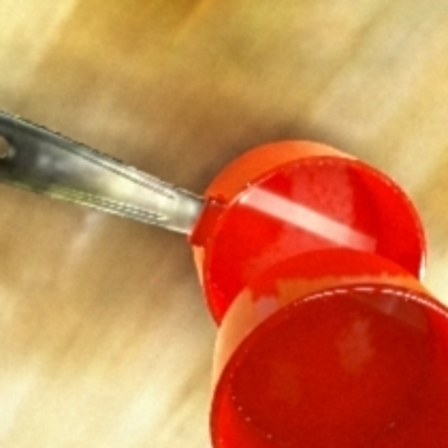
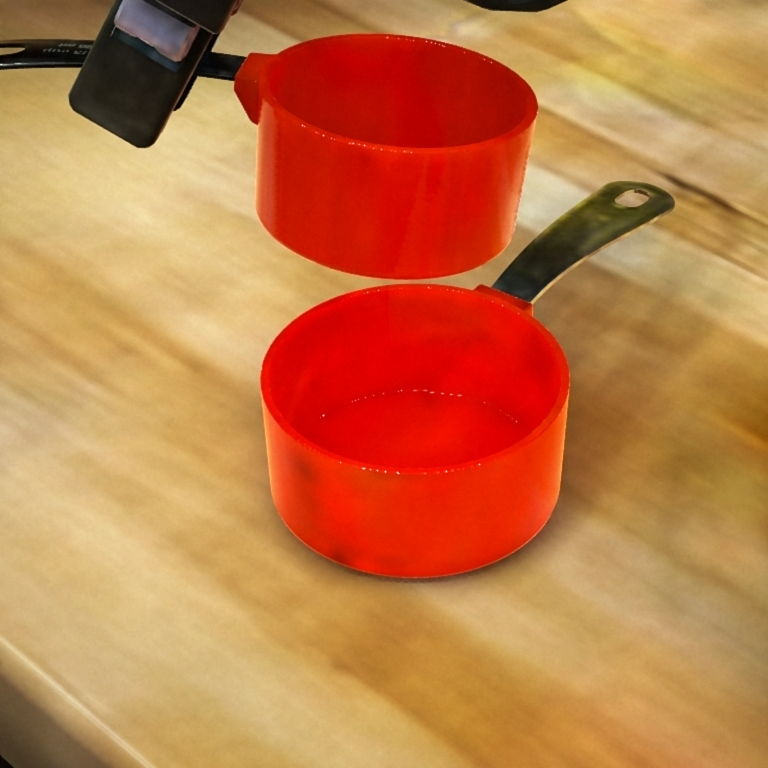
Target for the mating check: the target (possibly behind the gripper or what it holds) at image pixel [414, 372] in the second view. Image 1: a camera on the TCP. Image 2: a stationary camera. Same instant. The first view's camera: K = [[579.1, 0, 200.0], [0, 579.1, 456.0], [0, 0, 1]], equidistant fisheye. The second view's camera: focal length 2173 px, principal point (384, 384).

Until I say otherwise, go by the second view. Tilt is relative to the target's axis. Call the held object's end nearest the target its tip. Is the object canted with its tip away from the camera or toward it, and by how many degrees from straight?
Tip toward the camera, 7°
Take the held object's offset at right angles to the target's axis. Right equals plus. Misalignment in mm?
-6.9 mm
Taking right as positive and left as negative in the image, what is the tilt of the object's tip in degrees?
-6°
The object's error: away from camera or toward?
Away from the camera.
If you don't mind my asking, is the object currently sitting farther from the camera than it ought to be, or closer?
farther
